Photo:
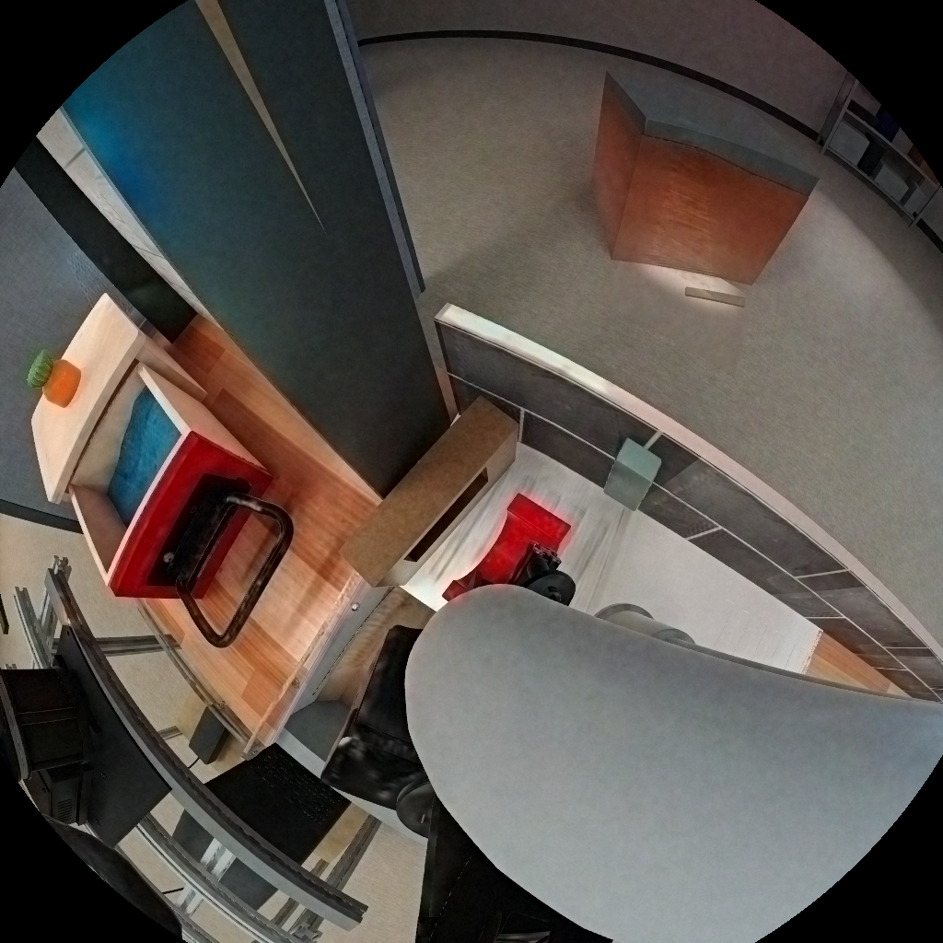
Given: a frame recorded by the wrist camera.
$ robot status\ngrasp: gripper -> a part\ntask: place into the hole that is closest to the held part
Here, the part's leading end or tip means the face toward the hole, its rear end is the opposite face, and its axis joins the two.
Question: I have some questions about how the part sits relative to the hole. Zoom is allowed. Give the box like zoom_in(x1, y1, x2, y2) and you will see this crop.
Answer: zoom_in(380, 390, 590, 600)
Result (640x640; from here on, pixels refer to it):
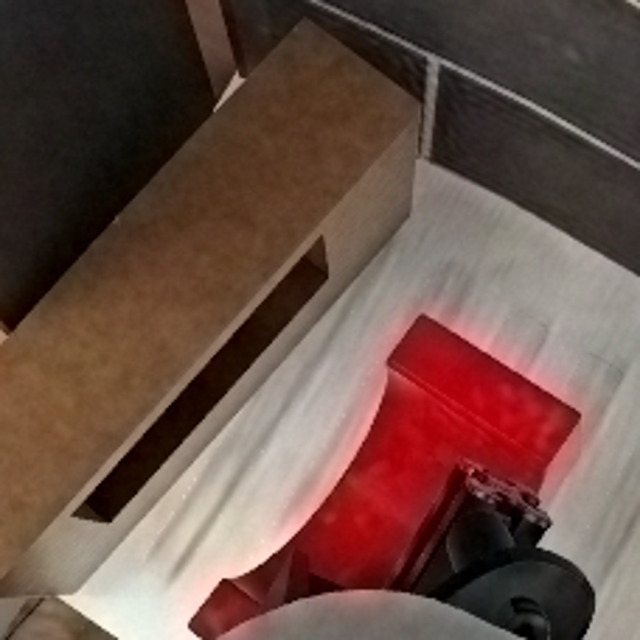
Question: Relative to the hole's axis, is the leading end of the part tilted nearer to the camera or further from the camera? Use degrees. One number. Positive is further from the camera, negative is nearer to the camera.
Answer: 12.0
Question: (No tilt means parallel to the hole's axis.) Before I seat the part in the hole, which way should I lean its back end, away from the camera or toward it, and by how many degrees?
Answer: Away from the camera, by 12.0 degrees.
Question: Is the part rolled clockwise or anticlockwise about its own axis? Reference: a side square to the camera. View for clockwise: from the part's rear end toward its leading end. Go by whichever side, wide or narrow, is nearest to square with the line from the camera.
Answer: Clockwise
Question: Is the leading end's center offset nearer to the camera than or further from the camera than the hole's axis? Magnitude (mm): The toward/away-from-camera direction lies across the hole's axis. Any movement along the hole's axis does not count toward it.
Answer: Unclear from this view: somewhere between 9 mm nearer and 1 mm further. I'd look again from closer, or from another side.
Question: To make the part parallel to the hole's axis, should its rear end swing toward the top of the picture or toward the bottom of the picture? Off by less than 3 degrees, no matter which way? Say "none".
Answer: Down
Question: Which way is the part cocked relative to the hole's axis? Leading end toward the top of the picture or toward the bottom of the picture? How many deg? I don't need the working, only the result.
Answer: Down, 4.6 degrees
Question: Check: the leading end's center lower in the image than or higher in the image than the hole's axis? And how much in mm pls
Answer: 0 mm
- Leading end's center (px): [323, 486]
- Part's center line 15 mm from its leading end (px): [396, 538]
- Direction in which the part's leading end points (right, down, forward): [-0.76, -0.49, 0.42]
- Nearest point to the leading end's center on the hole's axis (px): [325, 488]
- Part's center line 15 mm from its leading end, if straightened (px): [393, 545]
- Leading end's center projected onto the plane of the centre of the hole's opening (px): [204, 383]
